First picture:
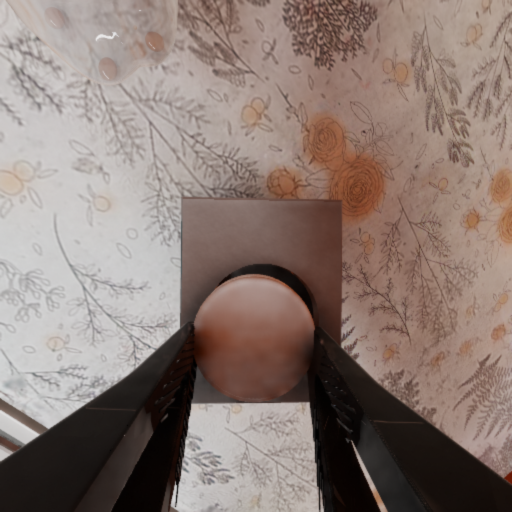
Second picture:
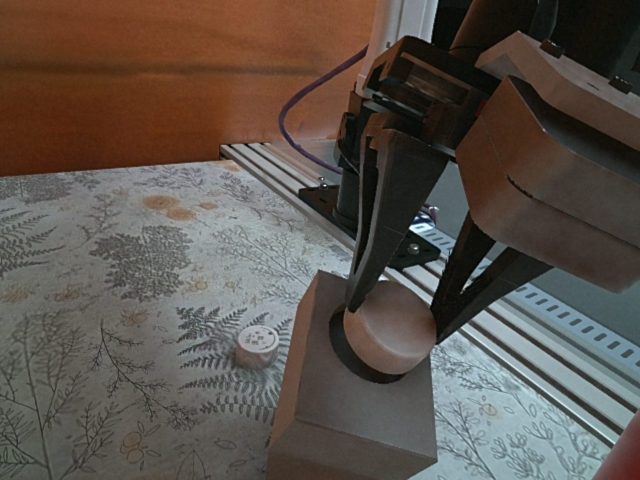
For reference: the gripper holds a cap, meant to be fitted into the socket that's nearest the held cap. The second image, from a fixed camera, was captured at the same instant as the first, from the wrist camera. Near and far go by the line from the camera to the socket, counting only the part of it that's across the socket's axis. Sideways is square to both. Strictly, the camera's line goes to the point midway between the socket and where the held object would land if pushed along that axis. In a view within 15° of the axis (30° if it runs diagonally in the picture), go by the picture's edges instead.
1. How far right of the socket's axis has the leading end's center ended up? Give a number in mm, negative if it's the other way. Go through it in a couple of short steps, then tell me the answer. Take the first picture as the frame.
Leading end at [253, 330], socket at [262, 320]
Gap along the axis ≈ 4.4 mm
Pushed straight in, it lands at [253, 327]
Its miss has a component of 9.3 px left
Scale that way ≈ 2.71 px/mm
Offset = 9.3 / 2.71 = 3.4 mm
Answer: -3.4
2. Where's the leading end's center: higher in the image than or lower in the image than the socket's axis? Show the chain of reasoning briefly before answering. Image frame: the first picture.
Leading end at [253, 330], socket at [262, 320]
Gap along the axis ≈ 4.4 mm
Pushed straight in, it lands at [253, 327]
Its miss has a component of 6.3 px down in the image
Scale that way ≈ 2.72 px/mm
Offset = 6.3 / 2.72 = 2.3 mm
Answer: lower
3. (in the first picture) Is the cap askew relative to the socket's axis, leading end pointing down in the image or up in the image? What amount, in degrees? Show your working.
Leading end at [253, 330]
10 mm back along its center line: [253, 336]
If it were straight, that would be at [254, 337]
The difference has a component of 1.3 px up in the image
At about 3.14 px/mm, that's 1.3 / 3.14 = 0.4 mm
Its tail end leans asin(0.4 / 10) = 2° that way, so its leading end points down in the image
Answer: down, 2 degrees
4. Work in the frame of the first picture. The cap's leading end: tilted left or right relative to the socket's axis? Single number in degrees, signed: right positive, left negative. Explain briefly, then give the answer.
Leading end at [253, 330]
10 mm back along its center line: [253, 336]
If it were straight, that would be at [254, 337]
The difference has a component of 1.0 px left
At about 3.14 px/mm, that's 1.0 / 3.14 = 0.3 mm
Its tail end leans asin(0.3 / 10) = 2° that way, so its leading end points right
Answer: 2
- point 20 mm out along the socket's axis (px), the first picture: [267, 334]
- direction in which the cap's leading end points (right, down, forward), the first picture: [-0.02, 0.05, 1.00]
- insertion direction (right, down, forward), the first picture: [-0.05, 0.01, 1.00]
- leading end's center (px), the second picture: [383, 331]
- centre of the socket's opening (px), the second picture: [371, 338]
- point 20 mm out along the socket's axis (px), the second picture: [392, 315]
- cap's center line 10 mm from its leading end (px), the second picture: [394, 321]
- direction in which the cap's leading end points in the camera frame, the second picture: [-0.37, 0.61, 0.70]
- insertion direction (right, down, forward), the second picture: [-0.35, 0.65, 0.67]
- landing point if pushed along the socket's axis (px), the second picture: [378, 336]
